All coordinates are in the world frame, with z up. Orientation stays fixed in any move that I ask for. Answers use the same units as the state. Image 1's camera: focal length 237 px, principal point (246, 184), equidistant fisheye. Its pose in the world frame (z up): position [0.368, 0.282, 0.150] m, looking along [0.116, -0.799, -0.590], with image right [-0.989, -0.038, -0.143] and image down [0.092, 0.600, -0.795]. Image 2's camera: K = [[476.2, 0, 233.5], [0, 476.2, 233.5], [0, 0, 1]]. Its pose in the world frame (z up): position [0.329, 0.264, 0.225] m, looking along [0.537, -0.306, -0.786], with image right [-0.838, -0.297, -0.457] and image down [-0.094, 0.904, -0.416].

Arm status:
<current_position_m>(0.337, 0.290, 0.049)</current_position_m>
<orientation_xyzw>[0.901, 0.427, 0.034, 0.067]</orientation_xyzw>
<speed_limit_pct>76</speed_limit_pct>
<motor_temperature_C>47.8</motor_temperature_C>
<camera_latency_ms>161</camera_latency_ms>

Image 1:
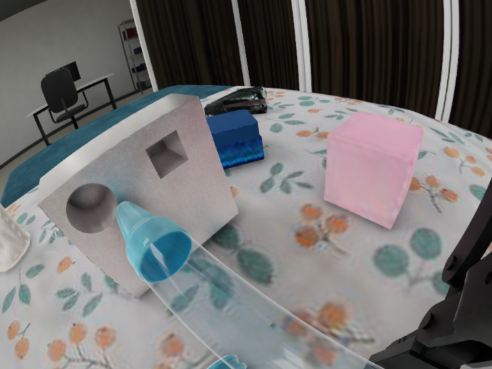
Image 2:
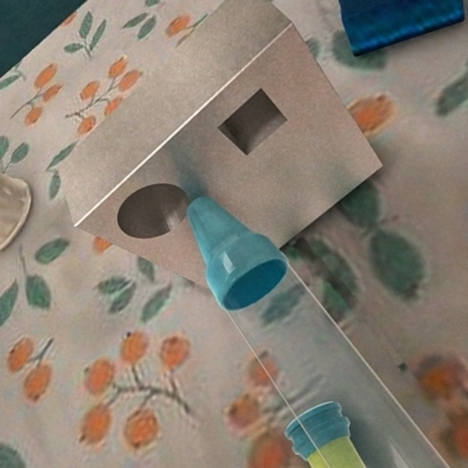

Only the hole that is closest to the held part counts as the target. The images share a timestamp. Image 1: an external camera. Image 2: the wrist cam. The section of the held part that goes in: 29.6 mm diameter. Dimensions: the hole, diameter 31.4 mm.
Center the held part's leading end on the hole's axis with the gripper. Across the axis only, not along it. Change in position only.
(0.011, 0.012, 0.009)

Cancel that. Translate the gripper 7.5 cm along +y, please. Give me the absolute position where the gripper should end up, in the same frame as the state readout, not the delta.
(0.337, 0.365, 0.049)

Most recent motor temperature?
47.8 C
